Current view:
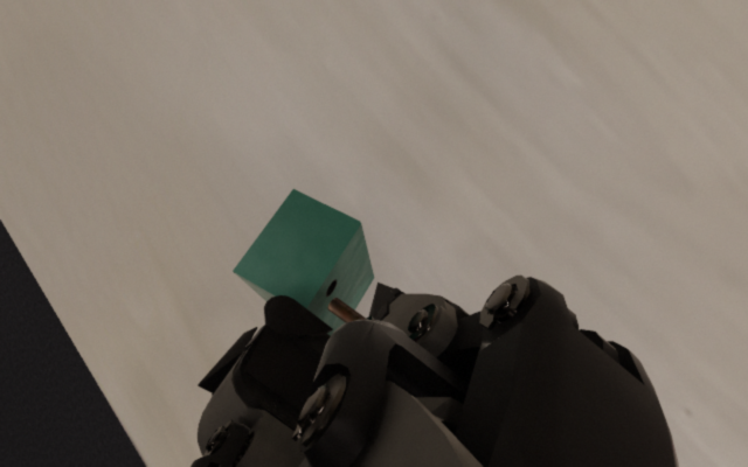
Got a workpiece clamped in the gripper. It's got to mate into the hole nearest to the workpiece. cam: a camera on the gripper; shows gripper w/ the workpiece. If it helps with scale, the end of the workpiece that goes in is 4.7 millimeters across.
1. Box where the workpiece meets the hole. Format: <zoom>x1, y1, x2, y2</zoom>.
<zoom>270, 240, 390, 360</zoom>
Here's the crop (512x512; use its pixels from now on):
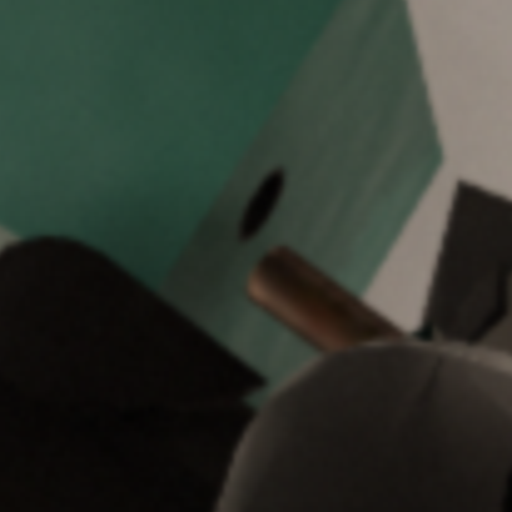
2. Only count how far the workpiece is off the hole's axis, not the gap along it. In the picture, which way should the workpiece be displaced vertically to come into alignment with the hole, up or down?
Up
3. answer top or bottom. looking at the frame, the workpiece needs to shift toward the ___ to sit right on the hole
top
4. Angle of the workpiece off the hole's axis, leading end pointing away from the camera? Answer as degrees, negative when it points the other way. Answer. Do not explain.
-2
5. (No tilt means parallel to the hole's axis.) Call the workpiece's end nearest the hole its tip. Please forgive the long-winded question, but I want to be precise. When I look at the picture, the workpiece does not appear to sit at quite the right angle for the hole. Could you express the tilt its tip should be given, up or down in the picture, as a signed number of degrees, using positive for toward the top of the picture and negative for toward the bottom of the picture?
-6°
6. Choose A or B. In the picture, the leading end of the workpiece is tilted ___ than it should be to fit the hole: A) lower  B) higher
B
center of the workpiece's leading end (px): [262, 268]
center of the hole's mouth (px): [262, 204]
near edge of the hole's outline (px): [252, 198]
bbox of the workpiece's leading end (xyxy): [241, 241, 281, 295]
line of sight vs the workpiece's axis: 76°
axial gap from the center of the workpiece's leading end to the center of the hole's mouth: 2.7 mm
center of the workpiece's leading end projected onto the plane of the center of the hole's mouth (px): [232, 251]
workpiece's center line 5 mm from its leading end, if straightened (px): [318, 300]
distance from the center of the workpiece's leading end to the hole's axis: 4.2 mm
